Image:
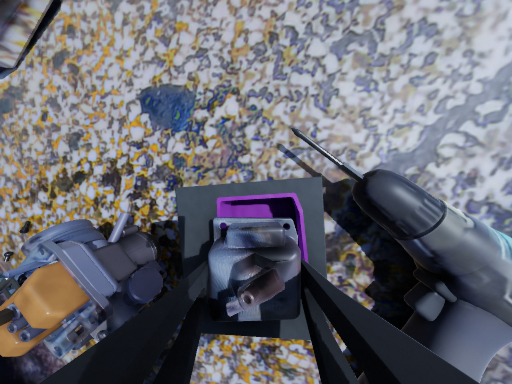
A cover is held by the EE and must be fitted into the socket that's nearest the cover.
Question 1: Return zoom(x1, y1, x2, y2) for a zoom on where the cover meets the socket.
zoom(150, 144, 390, 384)
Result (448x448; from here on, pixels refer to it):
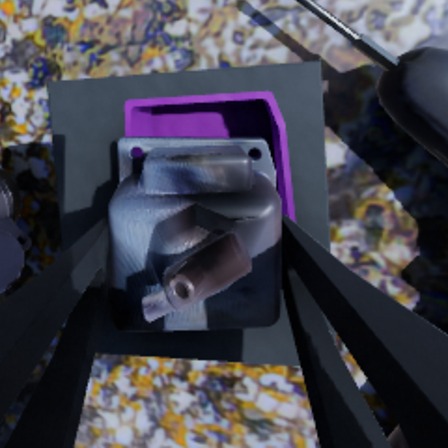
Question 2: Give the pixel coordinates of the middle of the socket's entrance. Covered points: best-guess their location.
(209, 189)
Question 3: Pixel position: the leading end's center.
(197, 224)
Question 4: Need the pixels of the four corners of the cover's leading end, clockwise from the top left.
(119, 135), (278, 137), (273, 311), (118, 310)
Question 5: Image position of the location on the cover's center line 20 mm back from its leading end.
(198, 258)
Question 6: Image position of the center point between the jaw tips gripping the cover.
(195, 229)
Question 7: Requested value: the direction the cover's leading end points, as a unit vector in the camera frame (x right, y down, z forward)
[-0.01, -0.05, 1.00]
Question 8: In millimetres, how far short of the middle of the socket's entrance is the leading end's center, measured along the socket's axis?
5.8 mm
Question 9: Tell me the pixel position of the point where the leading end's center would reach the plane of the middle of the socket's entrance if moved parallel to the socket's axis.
(199, 217)
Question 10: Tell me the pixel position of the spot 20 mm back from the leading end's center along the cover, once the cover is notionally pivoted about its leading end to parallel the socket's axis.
(188, 258)
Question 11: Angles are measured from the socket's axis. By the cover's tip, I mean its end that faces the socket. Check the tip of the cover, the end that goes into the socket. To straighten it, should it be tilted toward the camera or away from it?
Toward the camera
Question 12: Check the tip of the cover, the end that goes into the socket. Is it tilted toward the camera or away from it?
Away from it
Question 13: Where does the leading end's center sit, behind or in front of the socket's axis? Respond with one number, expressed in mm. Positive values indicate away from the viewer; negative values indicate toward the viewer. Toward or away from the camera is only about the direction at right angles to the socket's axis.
12.1
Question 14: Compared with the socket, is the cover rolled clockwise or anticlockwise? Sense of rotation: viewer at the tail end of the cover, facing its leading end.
Clockwise
